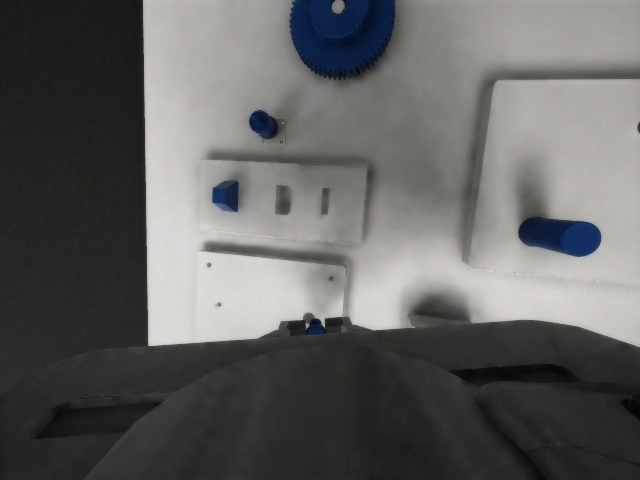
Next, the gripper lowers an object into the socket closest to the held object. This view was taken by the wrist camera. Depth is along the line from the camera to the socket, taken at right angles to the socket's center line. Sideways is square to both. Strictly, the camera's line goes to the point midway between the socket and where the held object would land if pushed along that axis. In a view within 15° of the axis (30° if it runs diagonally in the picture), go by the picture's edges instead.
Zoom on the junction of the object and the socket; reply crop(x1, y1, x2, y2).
crop(260, 290, 360, 390)
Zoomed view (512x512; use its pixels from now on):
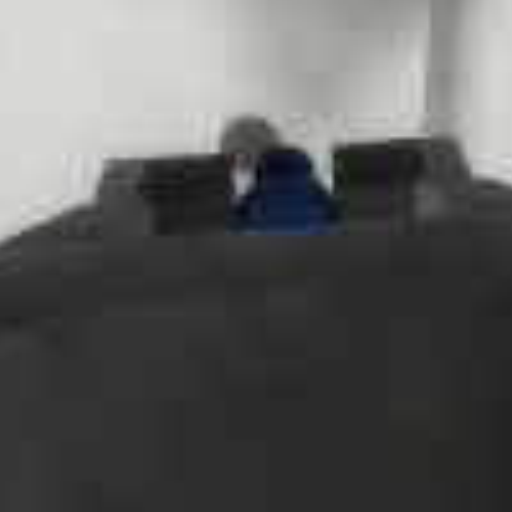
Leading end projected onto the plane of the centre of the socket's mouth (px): (297, 146)

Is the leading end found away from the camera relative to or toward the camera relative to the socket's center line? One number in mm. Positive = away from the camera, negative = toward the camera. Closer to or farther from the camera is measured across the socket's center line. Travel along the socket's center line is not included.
-3.2
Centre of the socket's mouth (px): (249, 144)
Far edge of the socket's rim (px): (236, 169)
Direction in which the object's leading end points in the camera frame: [-0.03, 0.01, 1.00]

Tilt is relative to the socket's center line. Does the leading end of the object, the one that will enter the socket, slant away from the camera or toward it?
away
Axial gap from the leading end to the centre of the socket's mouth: 9.1 mm
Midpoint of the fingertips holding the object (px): (285, 208)

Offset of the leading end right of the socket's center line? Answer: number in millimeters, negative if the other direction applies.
+5.9

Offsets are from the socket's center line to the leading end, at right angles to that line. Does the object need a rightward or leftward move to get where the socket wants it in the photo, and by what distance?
Leftward, 5.9 mm
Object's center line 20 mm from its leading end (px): (286, 224)
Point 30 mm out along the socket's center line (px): (191, 246)
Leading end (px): (284, 174)
